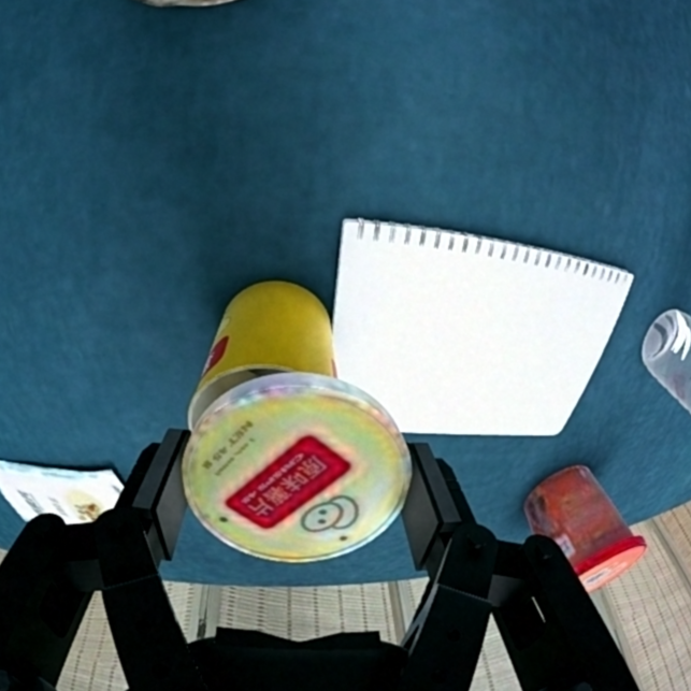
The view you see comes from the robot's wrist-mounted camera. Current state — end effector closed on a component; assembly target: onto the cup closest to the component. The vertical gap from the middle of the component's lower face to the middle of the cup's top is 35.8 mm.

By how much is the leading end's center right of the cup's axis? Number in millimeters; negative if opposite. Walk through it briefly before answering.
Leading end at (296, 473), cup at (266, 431)
Gap along the axis ≈ 35.8 mm
Pushed straight on, it lands at (296, 402)
Its miss has a component of 28.9 px right
Scale that way ≈ 2.47 px/mm
Offset = 28.9 / 2.47 = 11.7 mm
=> 11.7
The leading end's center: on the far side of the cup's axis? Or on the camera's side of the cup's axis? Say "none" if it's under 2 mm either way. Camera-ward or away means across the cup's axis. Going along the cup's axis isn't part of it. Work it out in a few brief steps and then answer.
Leading end at (296, 473), cup at (266, 431)
Gap along the axis ≈ 35.8 mm
Pushed straight on, it lands at (296, 402)
Its miss has a component of 31.0 px towards the camera
Scale that way ≈ 1.83 px/mm
Offset = 31.0 / 1.83 = 16.9 mm
=> camera's side
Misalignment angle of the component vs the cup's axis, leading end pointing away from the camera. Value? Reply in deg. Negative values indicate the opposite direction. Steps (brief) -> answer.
If it were straight, the component would be seen about 51° from end-on
It's seen about 39° from end-on
Its tail end leans 51 - 39 = 12° towards the camera, so its leading end points away from the camera
=> 12
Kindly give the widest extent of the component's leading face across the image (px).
217
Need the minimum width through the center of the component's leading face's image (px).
172
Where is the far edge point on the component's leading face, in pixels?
(291, 544)
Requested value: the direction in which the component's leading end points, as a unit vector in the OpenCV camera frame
[-0.06, -0.40, 0.92]
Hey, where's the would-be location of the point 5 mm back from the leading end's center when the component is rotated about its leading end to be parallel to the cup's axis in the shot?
(296, 485)
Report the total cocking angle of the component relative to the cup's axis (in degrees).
12
